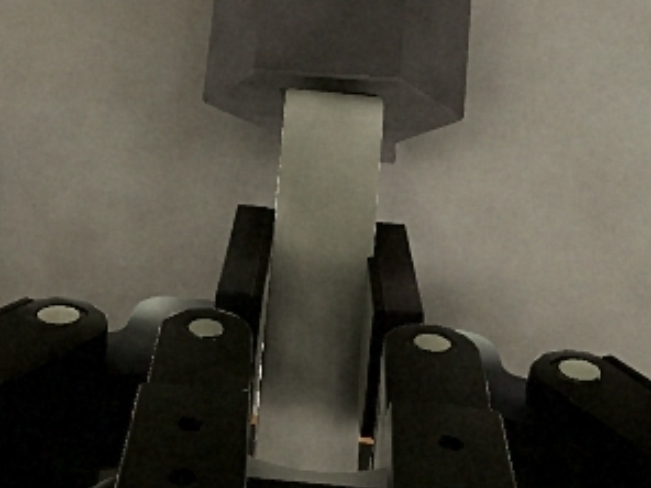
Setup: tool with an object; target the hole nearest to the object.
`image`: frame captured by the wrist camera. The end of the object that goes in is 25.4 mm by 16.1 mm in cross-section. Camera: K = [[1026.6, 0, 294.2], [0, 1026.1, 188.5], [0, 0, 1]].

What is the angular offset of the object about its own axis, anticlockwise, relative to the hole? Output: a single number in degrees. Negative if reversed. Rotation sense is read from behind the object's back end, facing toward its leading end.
-6
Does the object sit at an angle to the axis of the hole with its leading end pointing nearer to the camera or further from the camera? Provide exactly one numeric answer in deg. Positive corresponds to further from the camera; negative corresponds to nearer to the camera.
-1
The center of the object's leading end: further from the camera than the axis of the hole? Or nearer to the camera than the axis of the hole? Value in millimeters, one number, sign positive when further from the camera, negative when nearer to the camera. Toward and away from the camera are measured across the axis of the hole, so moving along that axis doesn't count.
-13
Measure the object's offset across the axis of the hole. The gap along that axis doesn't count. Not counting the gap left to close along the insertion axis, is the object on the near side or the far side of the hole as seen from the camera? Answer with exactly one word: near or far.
near
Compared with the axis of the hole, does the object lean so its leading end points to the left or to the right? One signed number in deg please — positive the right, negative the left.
0
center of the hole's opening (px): (331, 111)
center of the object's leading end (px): (331, 105)
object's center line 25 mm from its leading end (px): (319, 249)
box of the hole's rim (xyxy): [278, 87, 377, 133]
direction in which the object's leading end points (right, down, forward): [0.09, -0.98, 0.18]
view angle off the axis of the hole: 74°
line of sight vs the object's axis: 75°
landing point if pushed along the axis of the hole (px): (332, 91)
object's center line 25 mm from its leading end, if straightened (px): (318, 248)
